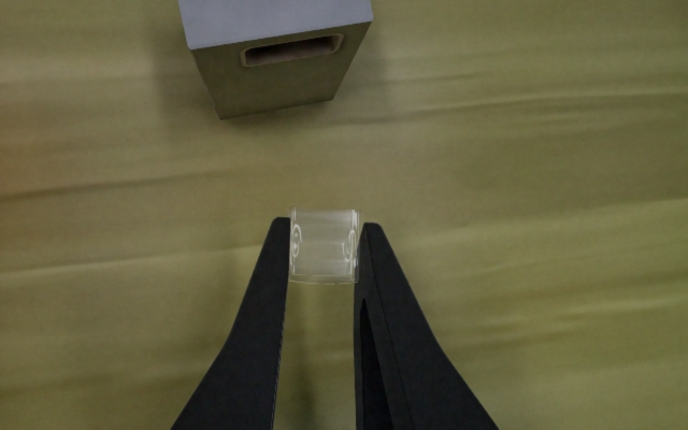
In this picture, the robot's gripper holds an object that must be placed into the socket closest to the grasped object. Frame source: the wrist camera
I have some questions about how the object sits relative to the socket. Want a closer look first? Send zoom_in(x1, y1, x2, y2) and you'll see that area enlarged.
zoom_in(90, 0, 500, 410)
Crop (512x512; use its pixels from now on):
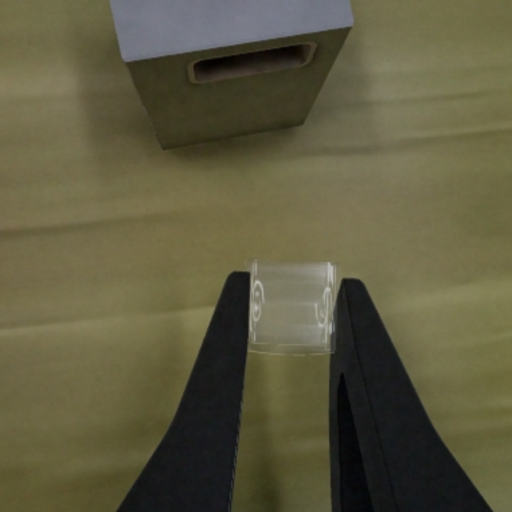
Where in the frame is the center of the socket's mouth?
(252, 63)
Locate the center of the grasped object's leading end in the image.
(292, 263)
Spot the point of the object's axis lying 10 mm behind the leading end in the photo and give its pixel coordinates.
(290, 320)
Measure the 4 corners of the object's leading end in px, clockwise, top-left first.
(245, 257), (342, 261), (335, 269), (244, 265)
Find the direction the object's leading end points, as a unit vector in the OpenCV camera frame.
[0.02, -0.99, 0.17]
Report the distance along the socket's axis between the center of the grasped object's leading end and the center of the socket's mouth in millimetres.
35.8 mm
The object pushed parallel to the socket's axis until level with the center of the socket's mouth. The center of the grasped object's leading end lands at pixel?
(250, 65)
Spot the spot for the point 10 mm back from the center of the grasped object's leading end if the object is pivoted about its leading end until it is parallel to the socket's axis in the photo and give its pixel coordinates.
(304, 318)
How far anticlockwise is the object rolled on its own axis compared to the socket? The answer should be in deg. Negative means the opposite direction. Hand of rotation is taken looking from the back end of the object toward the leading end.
1
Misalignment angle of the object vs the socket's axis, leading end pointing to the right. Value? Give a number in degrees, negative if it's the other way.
14
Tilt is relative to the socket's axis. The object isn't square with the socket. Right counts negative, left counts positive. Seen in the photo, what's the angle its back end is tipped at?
14°
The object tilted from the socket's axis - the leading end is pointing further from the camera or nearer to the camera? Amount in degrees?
10° further
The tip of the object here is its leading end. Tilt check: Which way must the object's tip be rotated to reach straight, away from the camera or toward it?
The tip must be rotated 10° toward the camera.
